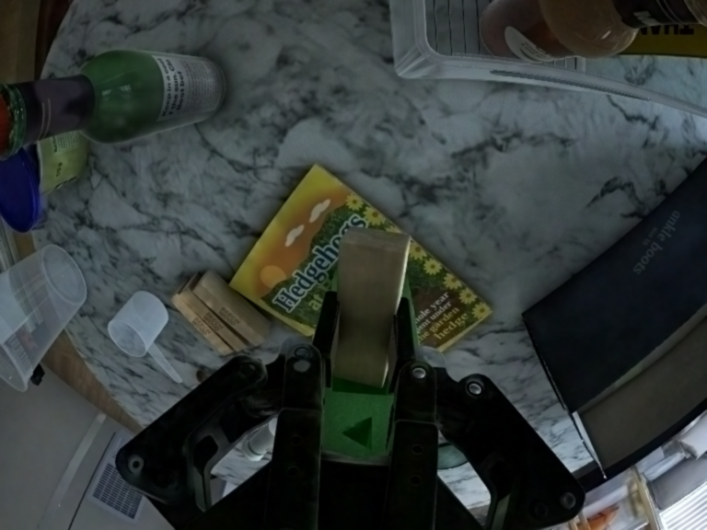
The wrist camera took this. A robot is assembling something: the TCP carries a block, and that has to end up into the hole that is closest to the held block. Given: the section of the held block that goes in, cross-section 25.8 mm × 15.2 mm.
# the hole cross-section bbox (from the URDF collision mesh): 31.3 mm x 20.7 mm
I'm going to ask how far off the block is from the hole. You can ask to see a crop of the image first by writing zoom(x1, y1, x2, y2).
zoom(240, 130, 500, 390)
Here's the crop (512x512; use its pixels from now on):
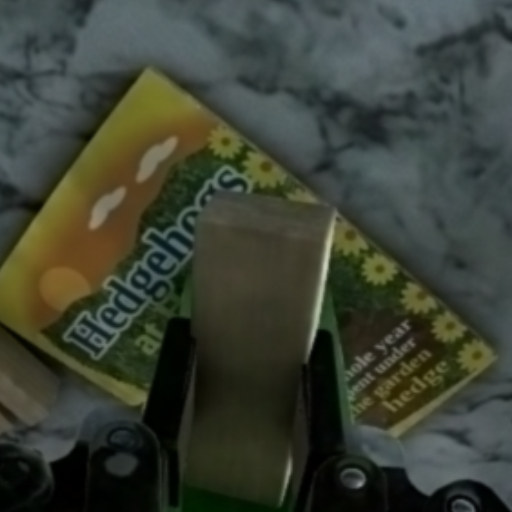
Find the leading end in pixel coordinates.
(239, 478)
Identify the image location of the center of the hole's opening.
(239, 488)
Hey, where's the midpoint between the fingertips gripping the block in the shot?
(246, 355)
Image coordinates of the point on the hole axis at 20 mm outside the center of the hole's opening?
(246, 434)
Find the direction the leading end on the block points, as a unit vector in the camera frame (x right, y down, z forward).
[-0.04, 0.87, 0.50]
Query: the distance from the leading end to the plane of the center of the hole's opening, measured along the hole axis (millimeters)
0.5
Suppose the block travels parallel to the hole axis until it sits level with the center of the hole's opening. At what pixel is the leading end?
(239, 479)
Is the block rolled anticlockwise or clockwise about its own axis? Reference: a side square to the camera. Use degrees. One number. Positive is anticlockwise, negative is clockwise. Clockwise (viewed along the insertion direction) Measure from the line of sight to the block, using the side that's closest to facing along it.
-12
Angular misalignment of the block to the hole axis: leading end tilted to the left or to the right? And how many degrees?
1° right
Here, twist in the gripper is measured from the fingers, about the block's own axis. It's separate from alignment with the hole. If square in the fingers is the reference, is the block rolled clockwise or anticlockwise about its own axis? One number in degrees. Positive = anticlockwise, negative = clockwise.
-13
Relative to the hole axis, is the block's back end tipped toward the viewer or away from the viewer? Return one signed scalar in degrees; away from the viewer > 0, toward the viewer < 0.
0
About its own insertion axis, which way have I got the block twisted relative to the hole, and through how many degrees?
Clockwise, through 14 degrees.
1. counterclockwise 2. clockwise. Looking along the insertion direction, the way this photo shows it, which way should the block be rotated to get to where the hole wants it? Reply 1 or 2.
1
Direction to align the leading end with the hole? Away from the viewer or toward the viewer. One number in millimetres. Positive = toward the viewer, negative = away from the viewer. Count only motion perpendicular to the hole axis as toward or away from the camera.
+3.1
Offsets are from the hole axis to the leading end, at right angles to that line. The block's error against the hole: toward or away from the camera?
Away
